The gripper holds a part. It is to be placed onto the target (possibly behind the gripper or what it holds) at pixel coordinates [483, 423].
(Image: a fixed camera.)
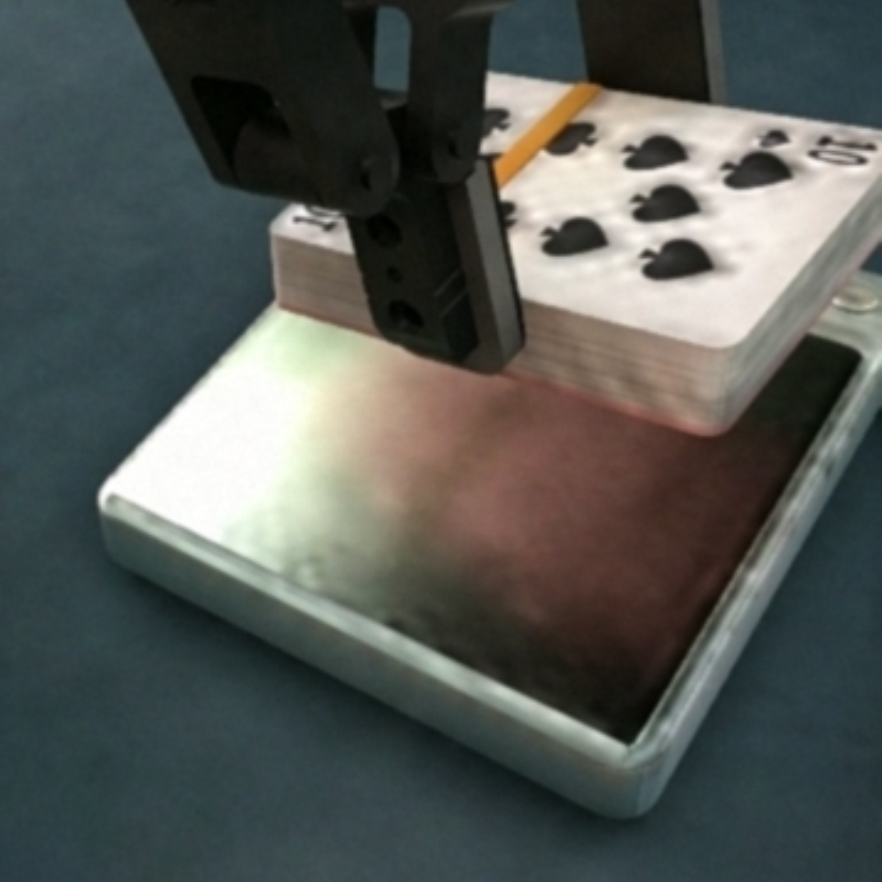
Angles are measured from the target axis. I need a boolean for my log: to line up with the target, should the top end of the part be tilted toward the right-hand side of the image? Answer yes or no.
yes

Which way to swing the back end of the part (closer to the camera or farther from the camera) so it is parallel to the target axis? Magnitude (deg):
Closer, 5°

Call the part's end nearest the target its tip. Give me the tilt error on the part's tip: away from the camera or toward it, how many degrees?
Toward the camera, 5°

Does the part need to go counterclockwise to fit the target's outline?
Yes

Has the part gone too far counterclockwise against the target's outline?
No

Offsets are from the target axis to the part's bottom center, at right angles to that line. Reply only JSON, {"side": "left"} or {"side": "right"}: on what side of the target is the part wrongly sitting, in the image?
{"side": "right"}

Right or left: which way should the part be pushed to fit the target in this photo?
It should be pushed to the left.

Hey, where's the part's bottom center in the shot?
(563,267)

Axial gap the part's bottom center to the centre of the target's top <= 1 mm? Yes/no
No

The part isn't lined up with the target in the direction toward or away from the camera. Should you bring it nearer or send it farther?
Nearer

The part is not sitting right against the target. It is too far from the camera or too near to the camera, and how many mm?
Too far from the camera, by 15.5 mm.

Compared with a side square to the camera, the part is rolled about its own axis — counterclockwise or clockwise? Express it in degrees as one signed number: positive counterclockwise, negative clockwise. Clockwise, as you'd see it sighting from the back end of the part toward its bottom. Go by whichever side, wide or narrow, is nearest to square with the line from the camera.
-36

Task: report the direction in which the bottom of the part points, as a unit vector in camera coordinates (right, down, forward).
[0.29, 0.77, 0.57]

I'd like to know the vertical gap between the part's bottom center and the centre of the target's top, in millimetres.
23.9 mm

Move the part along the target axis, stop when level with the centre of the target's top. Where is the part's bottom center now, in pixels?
(554,367)

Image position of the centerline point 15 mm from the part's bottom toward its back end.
(552,195)
